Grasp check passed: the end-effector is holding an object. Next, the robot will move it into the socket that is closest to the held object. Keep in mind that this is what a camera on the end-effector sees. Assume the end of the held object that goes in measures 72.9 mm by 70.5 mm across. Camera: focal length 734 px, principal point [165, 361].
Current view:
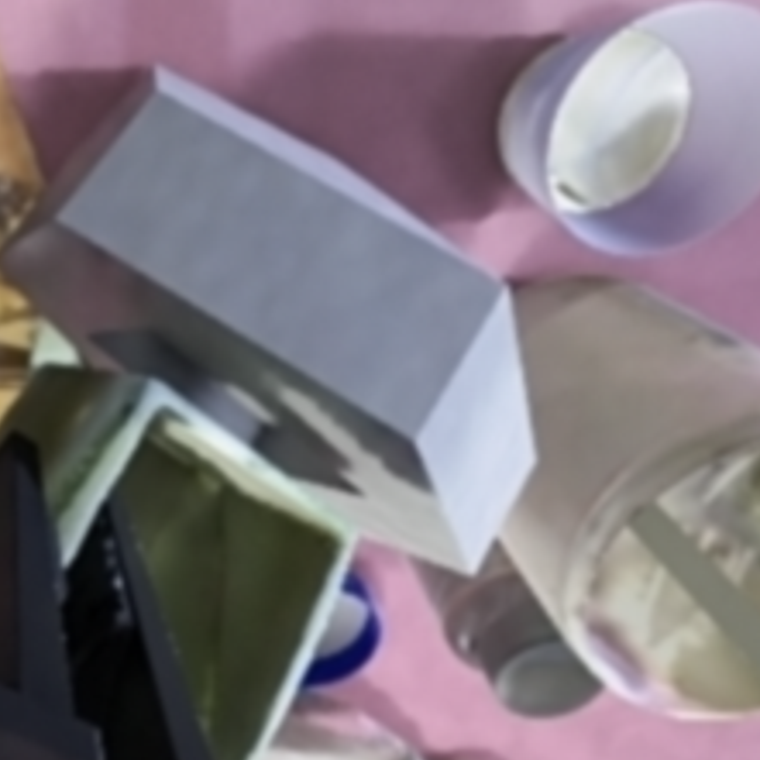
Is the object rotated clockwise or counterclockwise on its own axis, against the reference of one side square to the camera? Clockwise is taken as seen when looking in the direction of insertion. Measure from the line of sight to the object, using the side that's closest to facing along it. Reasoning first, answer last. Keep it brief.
Across its leading end, its midline runs from [87, 362] to [280, 501]
Square to the camera, that would run from [75, 368] to [311, 508]
So it's rolled about 31° clockwise
Answer: clockwise
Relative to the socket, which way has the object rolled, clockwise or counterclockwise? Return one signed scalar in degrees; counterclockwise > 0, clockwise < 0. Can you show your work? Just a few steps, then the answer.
Across its leading end, its midline runs from [87, 362] to [280, 501]
Matched to the socket, that would run from [82, 361] to [288, 504]
So it's rolled about 6° clockwise
Answer: -6
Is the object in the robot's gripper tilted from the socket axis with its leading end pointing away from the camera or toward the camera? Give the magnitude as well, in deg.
0°
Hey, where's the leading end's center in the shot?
[191, 437]
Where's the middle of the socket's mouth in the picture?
[211, 409]
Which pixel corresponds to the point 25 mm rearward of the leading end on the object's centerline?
[140, 524]
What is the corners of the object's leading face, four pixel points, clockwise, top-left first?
[40, 355], [154, 372], [369, 534], [214, 477]
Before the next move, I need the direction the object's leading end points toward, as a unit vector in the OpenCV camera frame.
[0.51, -0.83, 0.22]
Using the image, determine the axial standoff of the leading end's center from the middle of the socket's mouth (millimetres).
15.3 mm
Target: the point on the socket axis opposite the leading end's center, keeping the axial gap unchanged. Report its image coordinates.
[183, 451]
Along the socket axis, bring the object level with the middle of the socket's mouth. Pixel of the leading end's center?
[224, 388]
